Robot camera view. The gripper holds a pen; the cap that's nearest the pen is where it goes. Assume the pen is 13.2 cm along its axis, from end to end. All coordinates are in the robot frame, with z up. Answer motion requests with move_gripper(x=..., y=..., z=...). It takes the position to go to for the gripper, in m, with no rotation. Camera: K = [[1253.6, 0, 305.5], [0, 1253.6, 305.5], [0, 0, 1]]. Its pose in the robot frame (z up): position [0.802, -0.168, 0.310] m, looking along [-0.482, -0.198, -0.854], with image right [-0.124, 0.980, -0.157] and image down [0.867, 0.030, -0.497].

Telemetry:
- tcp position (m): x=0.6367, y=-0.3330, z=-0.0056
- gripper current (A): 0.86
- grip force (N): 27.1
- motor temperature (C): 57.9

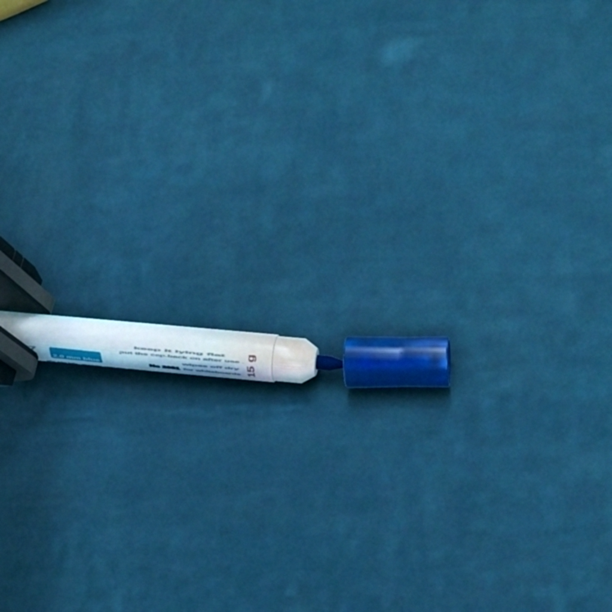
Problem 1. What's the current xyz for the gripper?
x=0.6367, y=-0.3330, z=-0.0056
